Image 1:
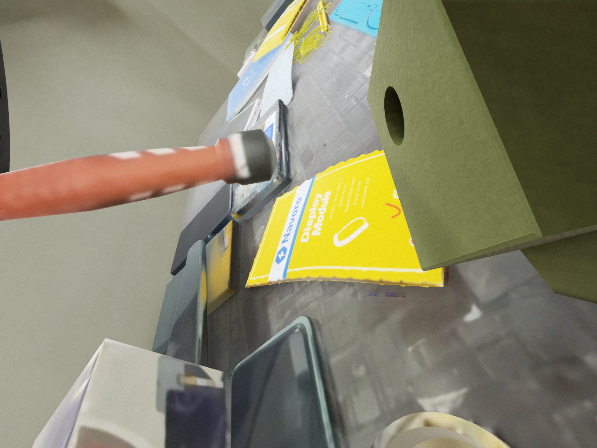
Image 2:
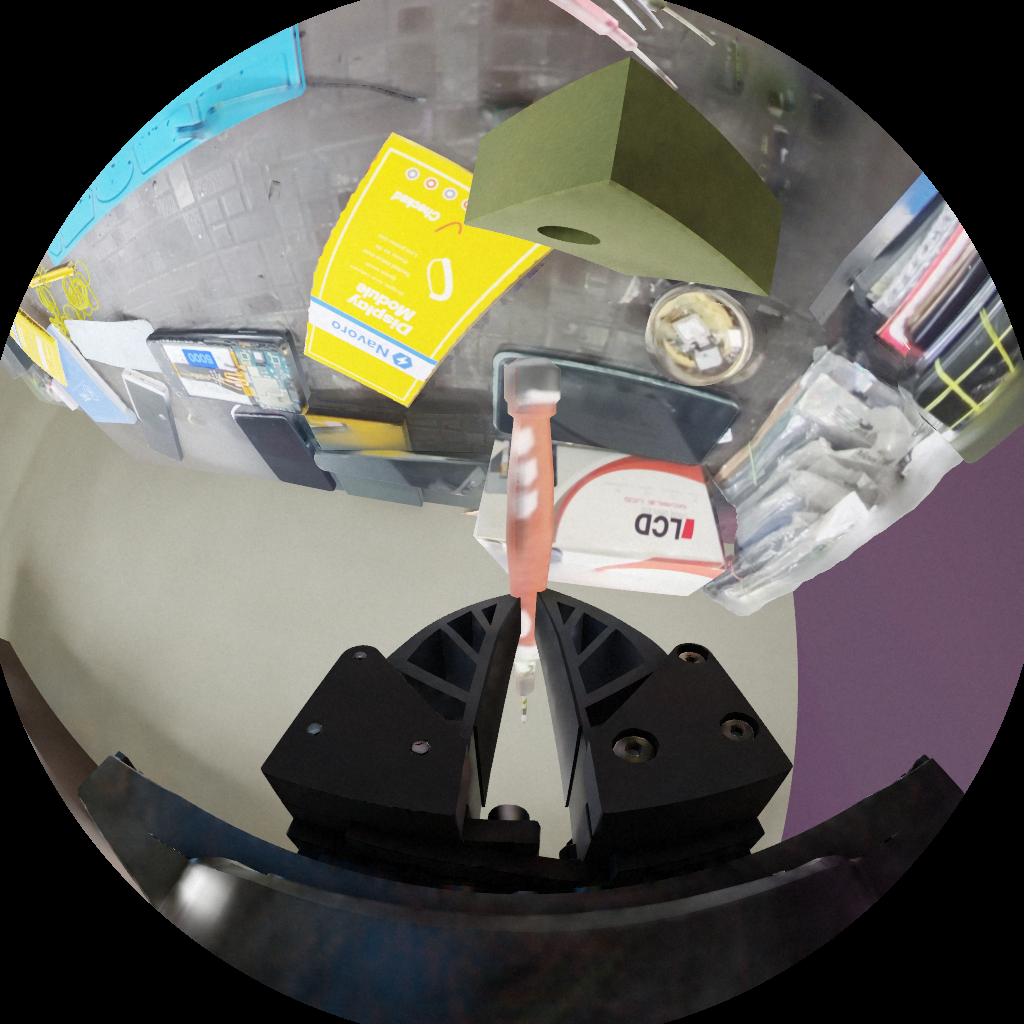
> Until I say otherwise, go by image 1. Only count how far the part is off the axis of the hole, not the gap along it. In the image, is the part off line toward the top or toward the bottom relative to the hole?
Toward the bottom

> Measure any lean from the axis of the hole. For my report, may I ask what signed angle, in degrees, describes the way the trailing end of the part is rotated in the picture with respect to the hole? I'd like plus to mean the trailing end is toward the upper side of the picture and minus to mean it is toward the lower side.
+5°

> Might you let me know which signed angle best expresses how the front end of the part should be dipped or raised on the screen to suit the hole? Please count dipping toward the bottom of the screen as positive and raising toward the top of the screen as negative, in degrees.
-5°

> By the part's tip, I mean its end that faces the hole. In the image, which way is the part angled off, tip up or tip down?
Tip down

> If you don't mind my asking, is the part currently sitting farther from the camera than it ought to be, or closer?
farther

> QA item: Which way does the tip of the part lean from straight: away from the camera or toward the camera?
The tip leans 13° away from the camera.

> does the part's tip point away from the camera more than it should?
yes
